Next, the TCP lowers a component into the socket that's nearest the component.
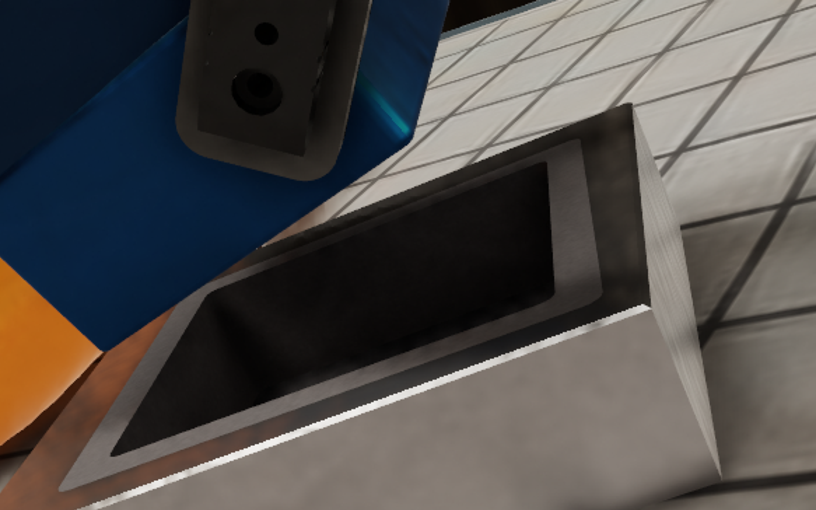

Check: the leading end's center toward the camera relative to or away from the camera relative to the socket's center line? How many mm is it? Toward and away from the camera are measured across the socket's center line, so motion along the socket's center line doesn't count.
away, 15.6 mm
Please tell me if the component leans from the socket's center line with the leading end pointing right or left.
right
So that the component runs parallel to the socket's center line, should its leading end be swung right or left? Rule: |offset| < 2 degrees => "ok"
left
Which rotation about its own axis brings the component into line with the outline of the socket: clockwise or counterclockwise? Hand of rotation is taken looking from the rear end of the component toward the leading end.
counterclockwise
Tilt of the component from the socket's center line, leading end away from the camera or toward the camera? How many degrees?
away, 3 degrees
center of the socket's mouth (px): [351, 294]
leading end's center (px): [290, 159]
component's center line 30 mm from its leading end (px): [161, 21]
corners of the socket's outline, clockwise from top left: [209, 291], [562, 153], [551, 299], [92, 468]
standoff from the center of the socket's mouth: 21.0 mm
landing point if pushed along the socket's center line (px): [344, 270]
